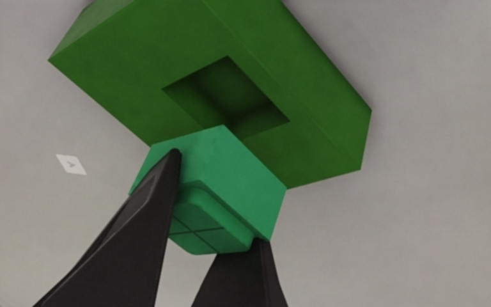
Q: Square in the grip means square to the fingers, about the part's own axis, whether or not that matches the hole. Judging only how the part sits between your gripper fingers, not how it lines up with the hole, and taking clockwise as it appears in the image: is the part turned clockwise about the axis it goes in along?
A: Yes
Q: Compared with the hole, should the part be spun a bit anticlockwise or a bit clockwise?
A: anticlockwise
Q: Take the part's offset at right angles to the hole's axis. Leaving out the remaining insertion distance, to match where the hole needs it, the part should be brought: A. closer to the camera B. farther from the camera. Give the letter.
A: B
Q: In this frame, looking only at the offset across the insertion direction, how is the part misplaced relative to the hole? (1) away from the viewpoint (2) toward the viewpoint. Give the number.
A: 2
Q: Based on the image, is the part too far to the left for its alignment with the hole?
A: No
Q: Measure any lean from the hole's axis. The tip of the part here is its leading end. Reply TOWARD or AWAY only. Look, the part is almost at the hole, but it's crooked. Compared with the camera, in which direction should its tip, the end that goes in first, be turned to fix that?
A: AWAY
